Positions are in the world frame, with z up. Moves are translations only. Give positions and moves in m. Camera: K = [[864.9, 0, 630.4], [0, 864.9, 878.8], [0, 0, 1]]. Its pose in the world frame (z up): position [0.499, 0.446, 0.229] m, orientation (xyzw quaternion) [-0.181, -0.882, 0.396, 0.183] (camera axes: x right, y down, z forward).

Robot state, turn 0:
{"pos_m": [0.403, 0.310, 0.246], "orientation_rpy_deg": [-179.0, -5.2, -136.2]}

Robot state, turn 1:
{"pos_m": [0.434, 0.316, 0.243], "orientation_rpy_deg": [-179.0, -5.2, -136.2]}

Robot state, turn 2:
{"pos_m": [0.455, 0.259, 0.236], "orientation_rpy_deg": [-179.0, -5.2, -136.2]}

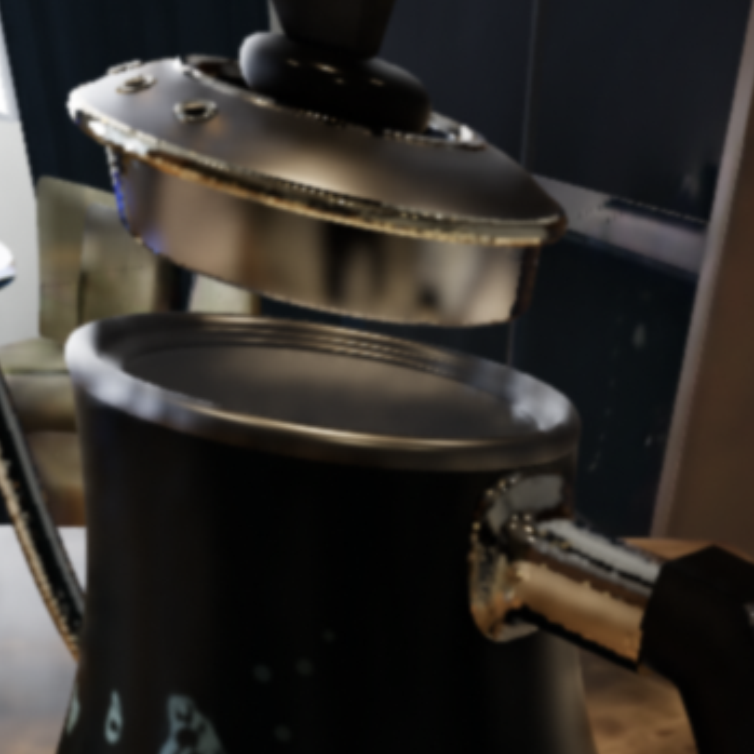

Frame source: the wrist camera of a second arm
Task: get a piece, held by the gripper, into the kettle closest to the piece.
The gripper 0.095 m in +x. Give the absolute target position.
[0.550, 0.259, 0.236]

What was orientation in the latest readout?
[-179.0, -5.2, -136.2]
